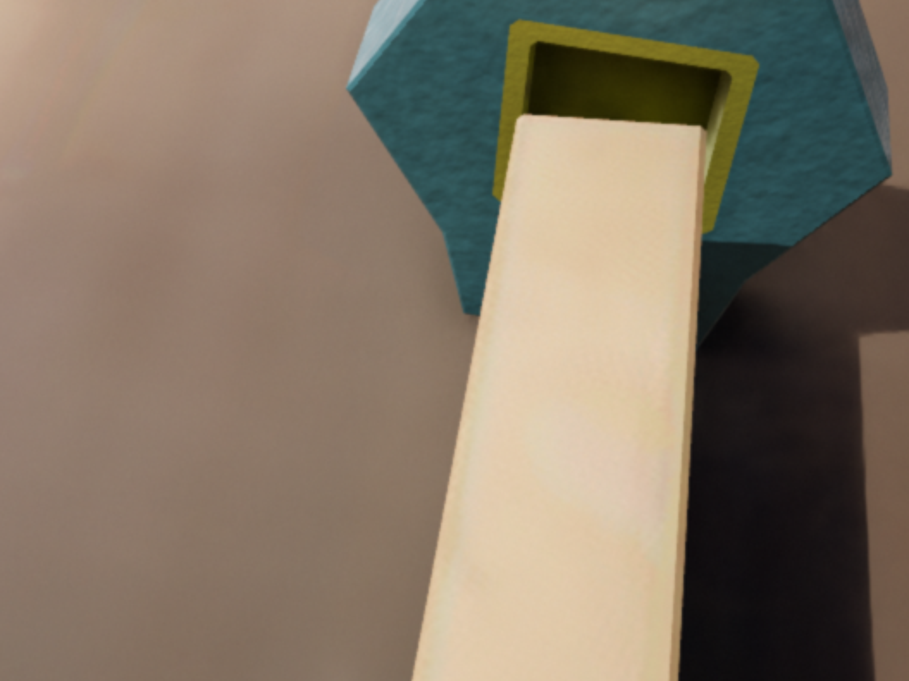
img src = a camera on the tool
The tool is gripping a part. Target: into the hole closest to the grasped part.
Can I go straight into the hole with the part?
Not yet. Turn the part 6 degrees clockwise, as seen from its rear end. Then guide it straight in.

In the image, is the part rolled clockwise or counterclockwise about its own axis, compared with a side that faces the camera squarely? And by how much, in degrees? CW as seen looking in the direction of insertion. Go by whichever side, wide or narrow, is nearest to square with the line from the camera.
3 degrees counterclockwise

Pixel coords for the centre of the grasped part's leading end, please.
(608, 187)

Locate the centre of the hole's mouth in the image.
(617, 133)

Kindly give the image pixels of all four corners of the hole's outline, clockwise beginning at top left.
(530, 40), (734, 71), (695, 218), (513, 188)

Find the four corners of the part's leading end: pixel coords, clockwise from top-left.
(517, 111), (707, 123), (692, 257), (520, 244)

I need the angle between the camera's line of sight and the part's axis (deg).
44

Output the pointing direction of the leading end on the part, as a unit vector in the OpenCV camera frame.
[0.13, -0.76, 0.64]

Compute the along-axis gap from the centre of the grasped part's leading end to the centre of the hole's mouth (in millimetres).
15.5

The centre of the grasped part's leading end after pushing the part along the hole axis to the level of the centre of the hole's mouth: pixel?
(616, 132)

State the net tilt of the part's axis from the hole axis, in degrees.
1
